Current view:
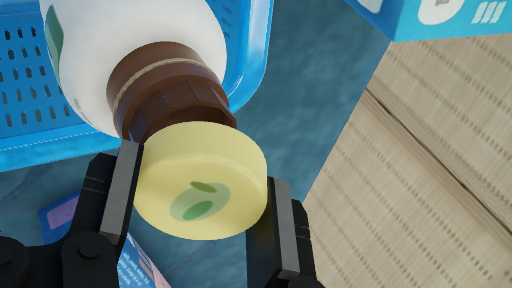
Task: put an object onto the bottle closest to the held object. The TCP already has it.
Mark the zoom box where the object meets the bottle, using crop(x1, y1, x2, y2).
crop(80, 20, 300, 240)
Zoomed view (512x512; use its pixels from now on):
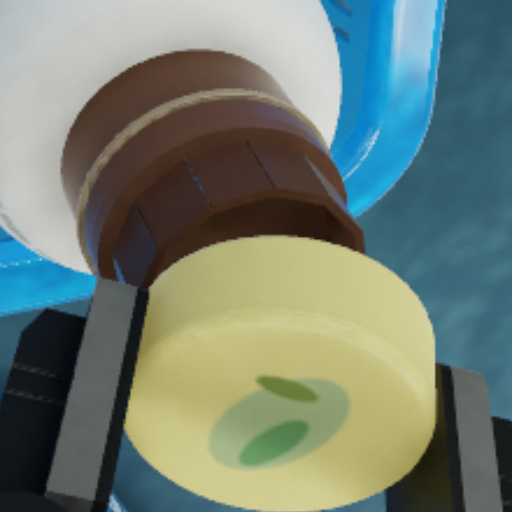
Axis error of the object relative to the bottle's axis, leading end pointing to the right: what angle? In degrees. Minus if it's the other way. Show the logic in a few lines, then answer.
Leading end at x=285, y=338
10 mm back along its center line: x=280, y=396
If it were straight, that would be at x=312, y=388
The difference has a component of 32.1 px to the left
At about 7.76 px/mm, that's 32.1 / 7.76 = 4.1 mm
Its tail end leans asin(4.1 / 10) = 24° that way, so its leading end points to the right
Answer: +24
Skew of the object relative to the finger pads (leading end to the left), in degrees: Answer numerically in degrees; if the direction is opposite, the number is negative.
0
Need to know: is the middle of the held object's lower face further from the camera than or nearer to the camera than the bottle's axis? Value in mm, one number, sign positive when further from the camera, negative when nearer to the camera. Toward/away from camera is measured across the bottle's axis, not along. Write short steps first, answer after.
Leading end at x=285, y=338, bottle at x=255, y=289
Gap along the axis ≈ 10.9 mm
Pushed straight on, it lands at x=258, y=289
Its miss has a component of 0.8 px further from the camera
Scale that way ≈ 5.09 px/mm
Offset = 0.8 / 5.09 = 0.2 mm
Answer: +0.2
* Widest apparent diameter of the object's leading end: 299 px
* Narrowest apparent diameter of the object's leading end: 199 px
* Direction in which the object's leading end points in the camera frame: [0.00, -0.71, 0.70]
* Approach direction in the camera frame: [-0.42, -0.62, 0.67]
